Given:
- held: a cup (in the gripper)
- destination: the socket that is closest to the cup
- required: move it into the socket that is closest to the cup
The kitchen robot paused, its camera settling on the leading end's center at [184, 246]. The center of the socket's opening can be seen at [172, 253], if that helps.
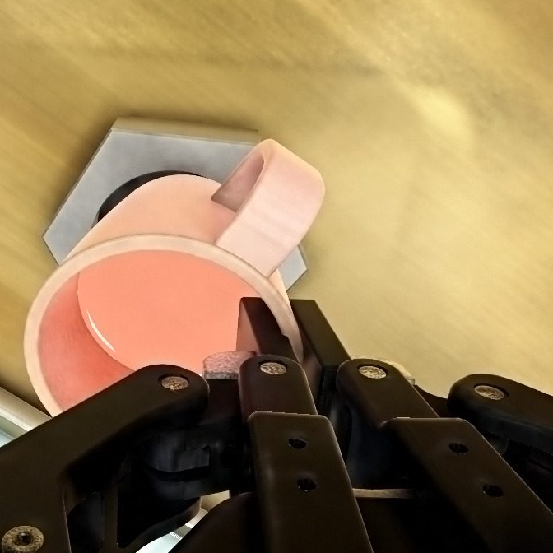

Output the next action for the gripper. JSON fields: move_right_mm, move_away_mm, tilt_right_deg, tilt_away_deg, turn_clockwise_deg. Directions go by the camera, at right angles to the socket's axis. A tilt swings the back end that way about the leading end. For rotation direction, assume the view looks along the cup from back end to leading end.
{"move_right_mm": -3.2, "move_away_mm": 6.1, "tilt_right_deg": 0, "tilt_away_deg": 0, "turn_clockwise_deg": 0}

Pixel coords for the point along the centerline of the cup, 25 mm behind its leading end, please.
[176, 282]

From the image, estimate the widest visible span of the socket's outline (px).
169

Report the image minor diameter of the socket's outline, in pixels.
153

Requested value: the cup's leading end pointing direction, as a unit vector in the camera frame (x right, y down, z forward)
[0.14, -0.49, 0.86]

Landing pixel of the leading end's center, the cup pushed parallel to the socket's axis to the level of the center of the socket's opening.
[186, 238]
